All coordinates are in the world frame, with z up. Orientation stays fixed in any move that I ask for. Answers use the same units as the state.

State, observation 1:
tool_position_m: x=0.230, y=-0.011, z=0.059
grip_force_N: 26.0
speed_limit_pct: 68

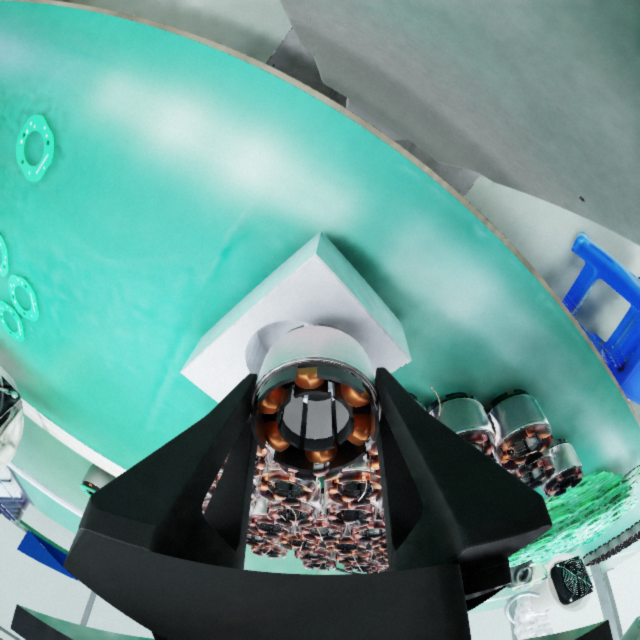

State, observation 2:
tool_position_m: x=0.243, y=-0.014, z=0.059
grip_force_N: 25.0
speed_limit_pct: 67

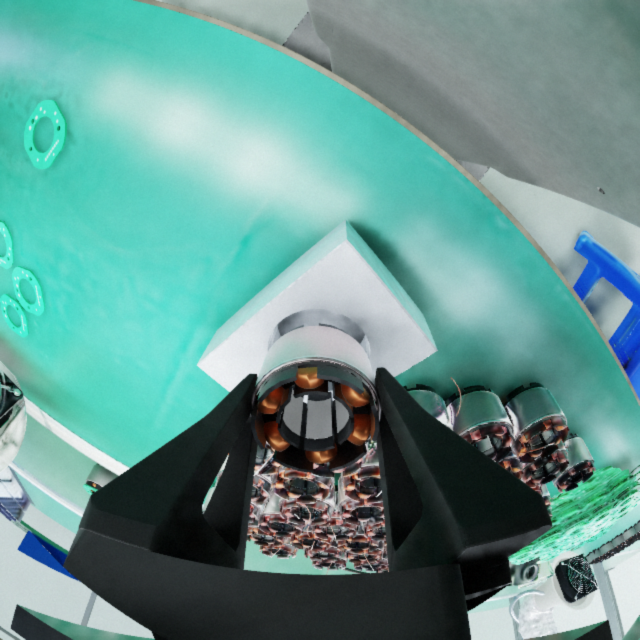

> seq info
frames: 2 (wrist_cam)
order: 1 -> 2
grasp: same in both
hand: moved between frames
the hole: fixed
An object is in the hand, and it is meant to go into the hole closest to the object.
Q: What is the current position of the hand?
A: x=0.243, y=-0.014, z=0.059

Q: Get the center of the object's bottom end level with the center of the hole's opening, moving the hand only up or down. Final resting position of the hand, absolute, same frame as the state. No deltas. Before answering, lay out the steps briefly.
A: Now at x=0.243, y=-0.014, z=0.059
Move by x=0.000, y=0.000, z=-0.010
x: 0.243 + 0.000 = 0.243
y: -0.014 + 0.000 = -0.014
z: 0.059 - 0.010 = 0.049
=> x=0.243, y=-0.014, z=0.049

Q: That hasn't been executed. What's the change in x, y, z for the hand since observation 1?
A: x=0.013, y=-0.003, z=0.000
